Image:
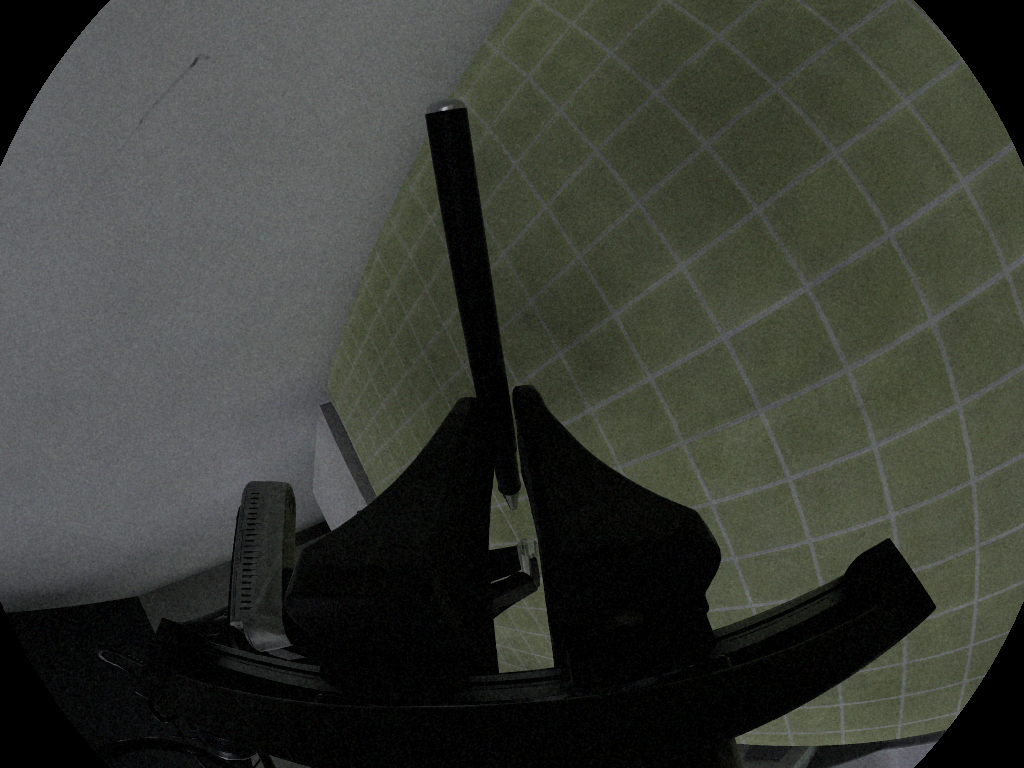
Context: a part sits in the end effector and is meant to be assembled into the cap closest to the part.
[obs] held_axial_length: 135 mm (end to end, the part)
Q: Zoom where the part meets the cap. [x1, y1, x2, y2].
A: [460, 450, 590, 580]
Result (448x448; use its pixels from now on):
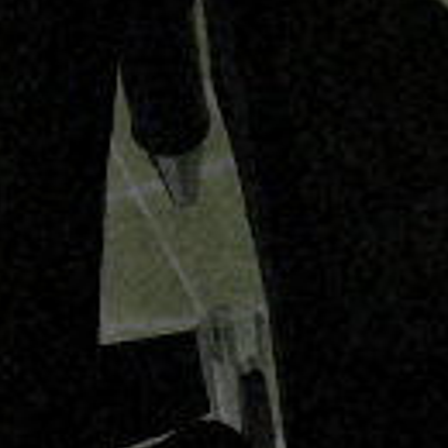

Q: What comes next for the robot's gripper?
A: Move the part 3.2 mm right. Then push it straight in.
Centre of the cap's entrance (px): (232, 332)
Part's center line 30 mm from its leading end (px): (155, 41)
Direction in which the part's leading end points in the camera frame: [0.10, 0.75, 0.66]
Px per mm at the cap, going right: 7.3
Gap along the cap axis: 37.6 mm
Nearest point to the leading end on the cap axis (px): (213, 197)
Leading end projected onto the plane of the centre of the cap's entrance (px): (208, 332)
